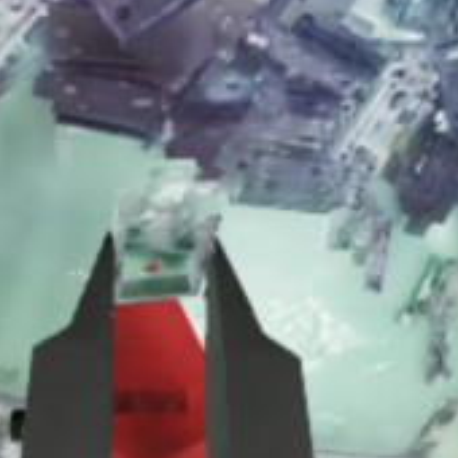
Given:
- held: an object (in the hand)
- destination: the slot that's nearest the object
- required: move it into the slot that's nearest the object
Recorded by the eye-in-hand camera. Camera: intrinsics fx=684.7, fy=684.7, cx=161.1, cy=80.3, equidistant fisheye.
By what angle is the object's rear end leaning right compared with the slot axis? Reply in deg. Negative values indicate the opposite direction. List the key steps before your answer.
Leading end at (152, 287)
30 mm back along its center line: (168, 202)
If it were straight, that would be at (156, 163)
The difference has a component of 13.1 px right
At about 5.43 px/mm, that's 13.1 / 5.43 = 2.4 mm
Its rear end leans asin(2.4 / 30) = 5° that way, so its leading end points left
Answer: 5
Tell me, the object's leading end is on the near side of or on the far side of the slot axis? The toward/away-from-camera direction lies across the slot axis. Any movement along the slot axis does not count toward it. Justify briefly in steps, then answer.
Leading end at (152, 287), slot at (145, 401)
Gap along the axis ≈ 32.6 mm
Pushed straight in, it lands at (150, 392)
Its miss has a component of 9.2 px to the far side
Scale that way ≈ 2.98 px/mm
Offset = 9.2 / 2.98 = 3.1 mm
Answer: Far side
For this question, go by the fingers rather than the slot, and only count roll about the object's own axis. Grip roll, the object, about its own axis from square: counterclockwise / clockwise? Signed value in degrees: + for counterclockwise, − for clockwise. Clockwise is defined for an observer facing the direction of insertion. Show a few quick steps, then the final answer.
Across its leading end, its midline runs from (109, 291) to (195, 283)
Square in the fingers, that would run from (108, 284) to (196, 289)
So it's rolled about 10° counterclockwise
Answer: 10
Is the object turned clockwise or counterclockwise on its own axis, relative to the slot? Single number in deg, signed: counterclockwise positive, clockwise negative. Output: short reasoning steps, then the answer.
Across its leading end, its midline runs from (109, 291) to (195, 283)
Matched to the slot, that would run from (108, 285) to (196, 289)
So it's rolled about 9° counterclockwise
Answer: 9
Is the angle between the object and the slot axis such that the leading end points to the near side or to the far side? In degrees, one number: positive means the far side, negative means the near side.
21
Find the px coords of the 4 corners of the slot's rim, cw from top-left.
(103, 389), (187, 389), (189, 412), (102, 413)
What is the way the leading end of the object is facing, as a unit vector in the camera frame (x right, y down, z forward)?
[-0.11, 0.74, 0.67]
